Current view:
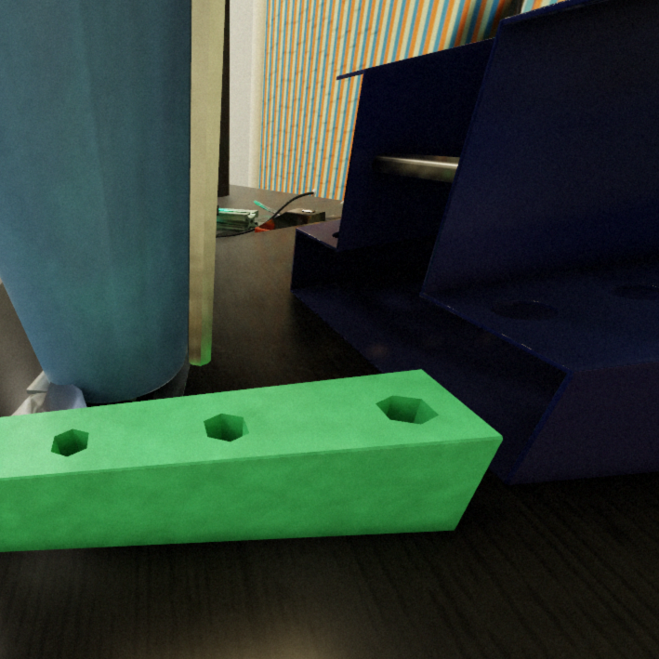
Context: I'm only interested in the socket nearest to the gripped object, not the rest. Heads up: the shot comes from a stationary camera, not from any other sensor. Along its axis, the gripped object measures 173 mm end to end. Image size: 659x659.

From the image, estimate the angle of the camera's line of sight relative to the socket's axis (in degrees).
50.5
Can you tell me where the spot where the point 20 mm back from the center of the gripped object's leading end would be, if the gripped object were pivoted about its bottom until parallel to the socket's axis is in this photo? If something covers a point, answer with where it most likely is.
(193, 253)
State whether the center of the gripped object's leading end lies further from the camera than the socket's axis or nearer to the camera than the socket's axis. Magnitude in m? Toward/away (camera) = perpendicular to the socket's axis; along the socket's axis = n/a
0.0018 m further
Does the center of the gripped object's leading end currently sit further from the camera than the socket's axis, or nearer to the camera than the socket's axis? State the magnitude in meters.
0.0018 m further
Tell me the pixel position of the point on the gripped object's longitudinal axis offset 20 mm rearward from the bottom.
(202, 251)
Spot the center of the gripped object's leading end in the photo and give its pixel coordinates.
(198, 362)
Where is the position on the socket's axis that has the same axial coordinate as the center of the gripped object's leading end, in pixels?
(225, 365)
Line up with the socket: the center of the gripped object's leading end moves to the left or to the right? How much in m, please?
0.0047 m right
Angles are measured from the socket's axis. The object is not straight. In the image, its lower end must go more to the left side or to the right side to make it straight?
right
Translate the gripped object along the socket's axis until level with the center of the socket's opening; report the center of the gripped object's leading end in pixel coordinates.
(201, 421)
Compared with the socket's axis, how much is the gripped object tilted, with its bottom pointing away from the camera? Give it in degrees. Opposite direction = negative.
-3.0
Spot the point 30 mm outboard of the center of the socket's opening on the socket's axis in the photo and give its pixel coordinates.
(225, 280)
